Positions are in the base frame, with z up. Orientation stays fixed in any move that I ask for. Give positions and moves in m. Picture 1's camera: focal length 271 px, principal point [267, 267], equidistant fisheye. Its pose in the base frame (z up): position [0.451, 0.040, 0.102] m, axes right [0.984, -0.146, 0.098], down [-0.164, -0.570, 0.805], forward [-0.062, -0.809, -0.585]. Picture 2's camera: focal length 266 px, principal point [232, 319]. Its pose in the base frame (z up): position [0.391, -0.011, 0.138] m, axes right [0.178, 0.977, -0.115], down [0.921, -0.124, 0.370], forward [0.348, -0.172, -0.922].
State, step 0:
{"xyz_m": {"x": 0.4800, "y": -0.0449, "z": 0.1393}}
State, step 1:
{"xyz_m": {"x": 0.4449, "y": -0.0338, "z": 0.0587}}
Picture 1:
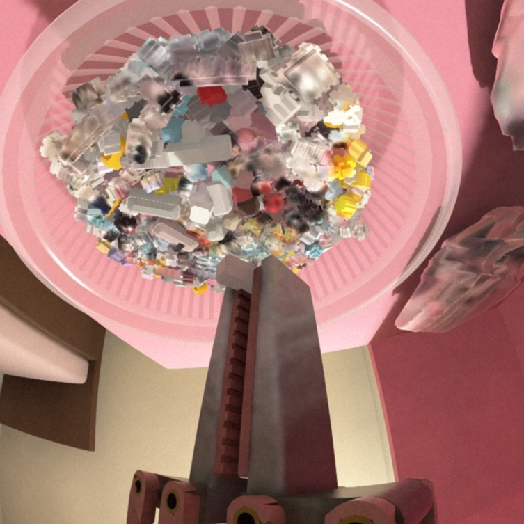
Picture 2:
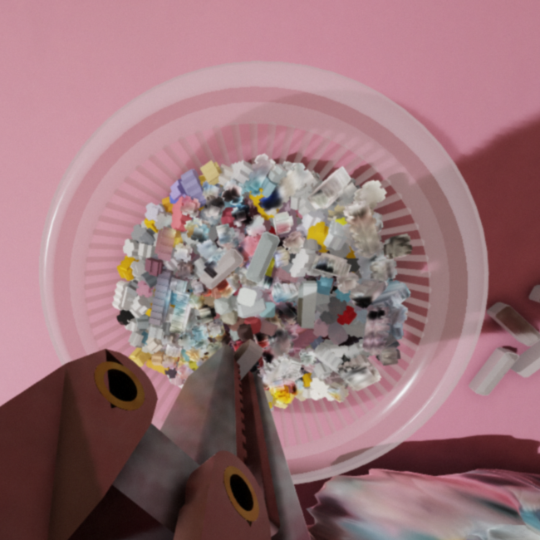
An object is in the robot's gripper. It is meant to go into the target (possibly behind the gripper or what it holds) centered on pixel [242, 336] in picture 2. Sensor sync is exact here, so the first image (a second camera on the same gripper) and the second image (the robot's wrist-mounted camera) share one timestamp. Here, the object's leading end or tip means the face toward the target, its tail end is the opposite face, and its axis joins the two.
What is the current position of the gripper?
{"x": 0.4449, "y": -0.0338, "z": 0.0587}
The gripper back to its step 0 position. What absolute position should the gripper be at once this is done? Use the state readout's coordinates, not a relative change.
{"x": 0.4800, "y": -0.0449, "z": 0.1393}
